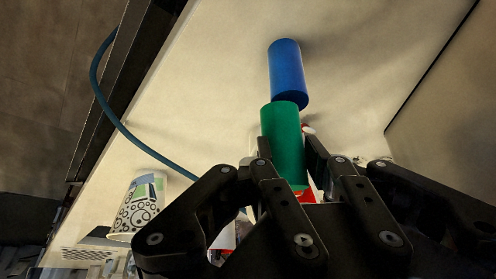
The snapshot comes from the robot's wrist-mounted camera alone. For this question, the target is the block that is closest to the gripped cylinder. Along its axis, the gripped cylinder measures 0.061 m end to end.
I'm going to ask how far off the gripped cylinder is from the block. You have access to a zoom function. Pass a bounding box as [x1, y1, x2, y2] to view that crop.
[210, 60, 340, 190]
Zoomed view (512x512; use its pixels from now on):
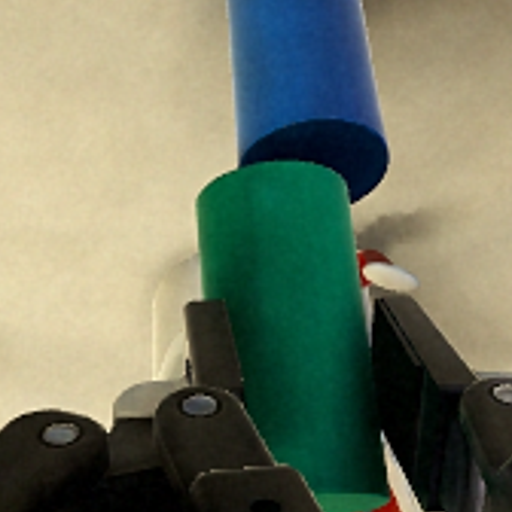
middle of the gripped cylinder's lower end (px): (270, 197)
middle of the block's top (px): (313, 171)
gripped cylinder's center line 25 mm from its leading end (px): (283, 316)
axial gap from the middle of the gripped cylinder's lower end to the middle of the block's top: 6 mm
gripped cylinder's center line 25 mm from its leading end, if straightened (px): (280, 305)
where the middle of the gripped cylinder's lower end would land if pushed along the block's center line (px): (268, 175)
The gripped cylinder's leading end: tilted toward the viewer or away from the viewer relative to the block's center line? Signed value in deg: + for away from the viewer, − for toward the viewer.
-11
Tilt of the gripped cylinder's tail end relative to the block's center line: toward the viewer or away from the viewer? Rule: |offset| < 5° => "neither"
away
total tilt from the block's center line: 11°
